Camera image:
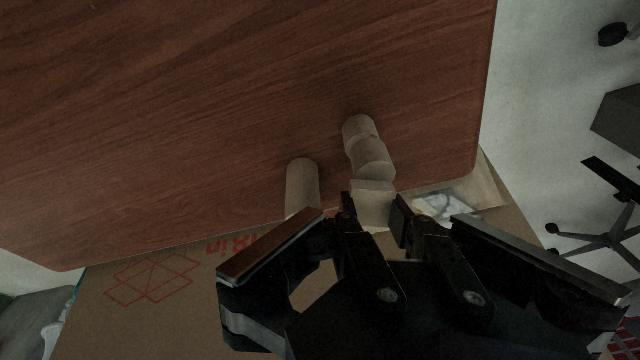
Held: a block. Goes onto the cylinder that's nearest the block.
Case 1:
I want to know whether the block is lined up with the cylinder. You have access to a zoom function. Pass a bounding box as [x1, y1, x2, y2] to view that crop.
[310, 150, 410, 250]
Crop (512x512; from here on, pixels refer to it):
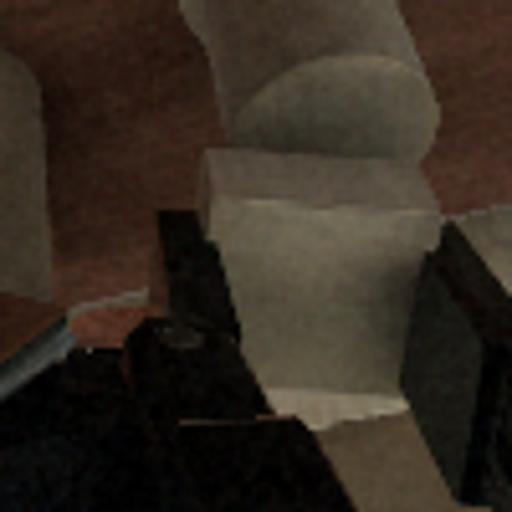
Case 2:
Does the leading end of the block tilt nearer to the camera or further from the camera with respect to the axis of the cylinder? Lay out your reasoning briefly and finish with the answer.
Leading end at (294, 244)
10 mm back along its center line: (305, 283)
If it were straight, that would be at (307, 298)
The difference has a component of 12.6 px nearer to the camera
At about 4.86 px/mm, that's 12.6 / 4.86 = 2.6 mm
Its rear end leans asin(2.6 / 10) = 15° that way, so its leading end points further from the camera
Final answer: Further
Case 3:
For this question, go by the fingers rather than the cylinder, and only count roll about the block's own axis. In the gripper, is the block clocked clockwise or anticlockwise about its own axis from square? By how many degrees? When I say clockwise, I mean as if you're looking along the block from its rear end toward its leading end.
2 degrees clockwise
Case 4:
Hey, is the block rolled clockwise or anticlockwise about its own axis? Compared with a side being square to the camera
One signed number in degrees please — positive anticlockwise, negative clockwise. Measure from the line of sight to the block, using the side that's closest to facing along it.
-22
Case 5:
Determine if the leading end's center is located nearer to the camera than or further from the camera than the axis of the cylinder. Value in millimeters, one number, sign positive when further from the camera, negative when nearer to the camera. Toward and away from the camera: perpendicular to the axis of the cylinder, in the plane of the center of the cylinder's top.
+10.9
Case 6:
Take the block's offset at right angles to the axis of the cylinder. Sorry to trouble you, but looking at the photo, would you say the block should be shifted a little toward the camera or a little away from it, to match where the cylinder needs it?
toward
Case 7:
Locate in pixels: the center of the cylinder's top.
(334, 139)
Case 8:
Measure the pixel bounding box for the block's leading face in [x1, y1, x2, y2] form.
[177, 145, 420, 336]
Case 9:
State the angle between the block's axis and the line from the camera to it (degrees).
33
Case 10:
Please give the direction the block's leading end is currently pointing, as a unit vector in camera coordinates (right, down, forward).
[0.03, -0.46, 0.89]
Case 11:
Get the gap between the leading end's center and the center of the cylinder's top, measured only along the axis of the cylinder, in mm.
7.3
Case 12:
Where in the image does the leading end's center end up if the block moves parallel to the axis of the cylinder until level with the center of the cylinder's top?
(285, 208)
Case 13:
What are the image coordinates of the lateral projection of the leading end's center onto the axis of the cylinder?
(345, 175)
